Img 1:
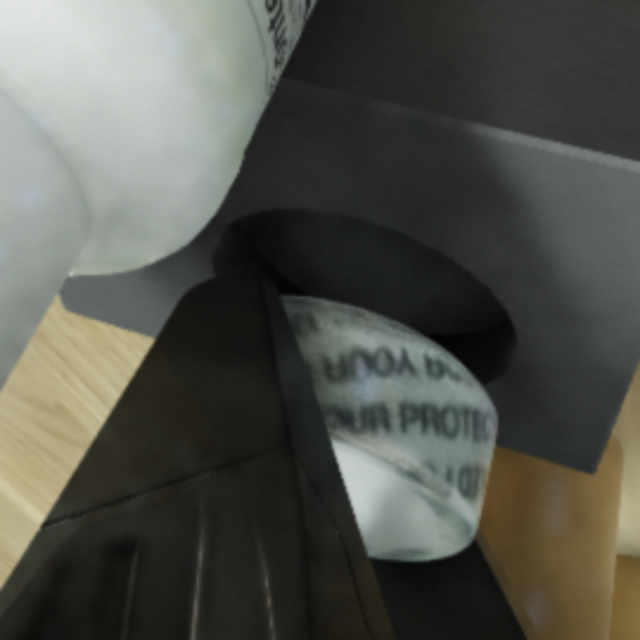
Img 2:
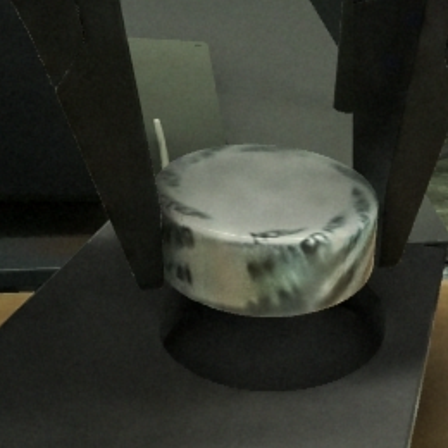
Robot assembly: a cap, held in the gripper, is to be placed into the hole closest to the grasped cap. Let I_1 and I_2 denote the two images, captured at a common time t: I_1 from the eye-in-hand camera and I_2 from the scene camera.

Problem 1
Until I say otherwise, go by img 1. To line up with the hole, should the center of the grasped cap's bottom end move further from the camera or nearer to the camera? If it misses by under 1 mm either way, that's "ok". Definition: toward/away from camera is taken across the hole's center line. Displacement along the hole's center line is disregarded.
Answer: further
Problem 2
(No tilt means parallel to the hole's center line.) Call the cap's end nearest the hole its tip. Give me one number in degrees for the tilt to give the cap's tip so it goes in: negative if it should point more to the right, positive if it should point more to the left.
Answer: -2°
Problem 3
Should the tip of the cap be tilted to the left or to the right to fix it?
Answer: The tip should be tilted to the right.
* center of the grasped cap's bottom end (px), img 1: (347, 370)
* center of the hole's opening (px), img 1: (358, 307)
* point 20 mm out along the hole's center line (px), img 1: (311, 445)
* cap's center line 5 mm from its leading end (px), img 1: (336, 406)
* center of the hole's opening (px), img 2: (275, 314)
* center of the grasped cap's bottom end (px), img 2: (267, 263)
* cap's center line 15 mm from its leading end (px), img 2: (270, 191)
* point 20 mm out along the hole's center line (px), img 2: (278, 225)
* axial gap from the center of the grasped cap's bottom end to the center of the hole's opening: 10.3 mm
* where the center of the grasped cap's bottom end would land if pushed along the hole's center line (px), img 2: (266, 307)
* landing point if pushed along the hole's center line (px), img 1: (370, 302)
